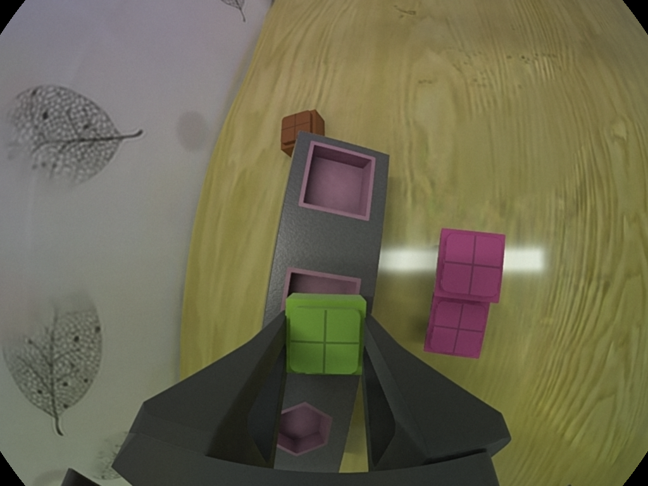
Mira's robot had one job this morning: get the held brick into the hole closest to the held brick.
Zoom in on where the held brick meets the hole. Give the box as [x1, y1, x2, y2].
[250, 250, 410, 410]
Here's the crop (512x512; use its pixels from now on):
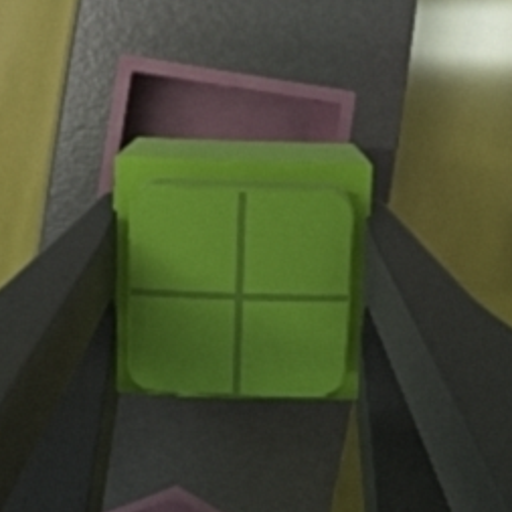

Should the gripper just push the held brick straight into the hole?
No. Swing the held brick's tail end 14.3° right and 2.8° up in the image, pivoting on its leading end. Roll it 7.7° clockwise, as seen from its tail end. Shift the held brick 6.3 mm up in the image. Then slide it straight in.
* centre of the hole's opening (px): (222, 195)
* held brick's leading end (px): (241, 247)
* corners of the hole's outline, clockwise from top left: (131, 69), (342, 103), (309, 309), (97, 287)
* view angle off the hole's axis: 14.5°
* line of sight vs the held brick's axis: 14.3°
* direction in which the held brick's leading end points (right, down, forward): [0.02, 0.07, 1.00]
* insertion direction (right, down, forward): [-0.23, 0.11, 0.97]
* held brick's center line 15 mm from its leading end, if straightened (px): (268, 269)
